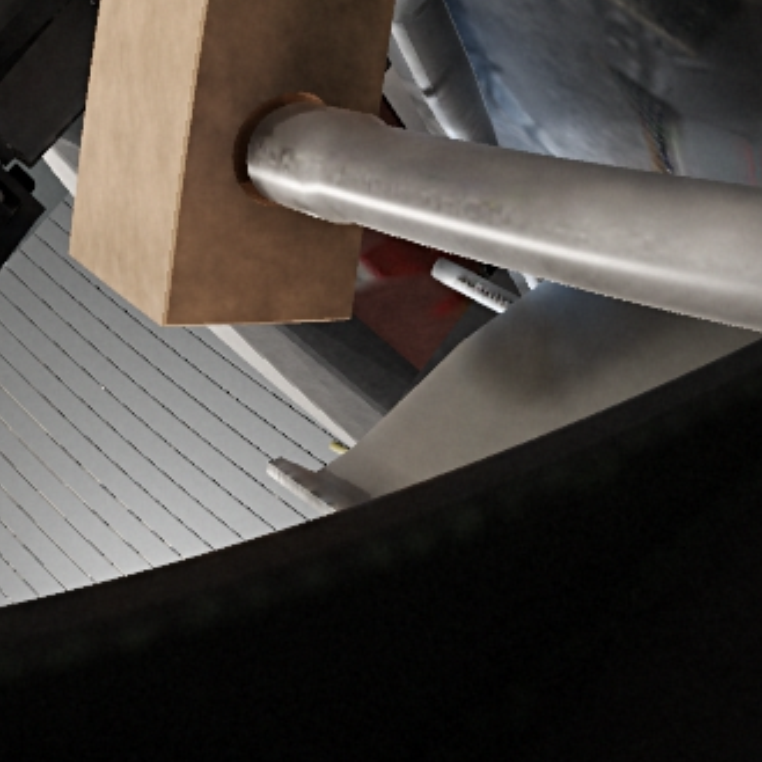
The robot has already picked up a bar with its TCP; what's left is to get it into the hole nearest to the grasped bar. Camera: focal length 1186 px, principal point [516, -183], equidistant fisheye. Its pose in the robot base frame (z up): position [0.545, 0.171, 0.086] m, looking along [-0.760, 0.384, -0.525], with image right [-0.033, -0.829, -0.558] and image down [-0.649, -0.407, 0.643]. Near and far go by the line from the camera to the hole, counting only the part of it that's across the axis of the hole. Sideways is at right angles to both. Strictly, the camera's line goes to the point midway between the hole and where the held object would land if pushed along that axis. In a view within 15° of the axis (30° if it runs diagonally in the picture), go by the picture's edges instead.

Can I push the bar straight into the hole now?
No. Tilt the bar's rear end 4 degrees toward the bottom of the picture and 3 degrees away from the viewer, pivoting on its leading end. Then slide it straight in.
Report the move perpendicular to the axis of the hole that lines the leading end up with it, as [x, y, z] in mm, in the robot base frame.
[0.0, 0.0, -0.1]
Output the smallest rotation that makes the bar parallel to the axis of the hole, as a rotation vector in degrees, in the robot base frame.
[-2, -1, -4]
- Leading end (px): [294, 151]
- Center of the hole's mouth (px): [285, 147]
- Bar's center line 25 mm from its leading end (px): [408, 179]
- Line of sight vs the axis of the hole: 34 degrees
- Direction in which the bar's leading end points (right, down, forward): [-0.66, 0.10, 0.74]
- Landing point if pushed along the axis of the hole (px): [285, 148]
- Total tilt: 5 degrees
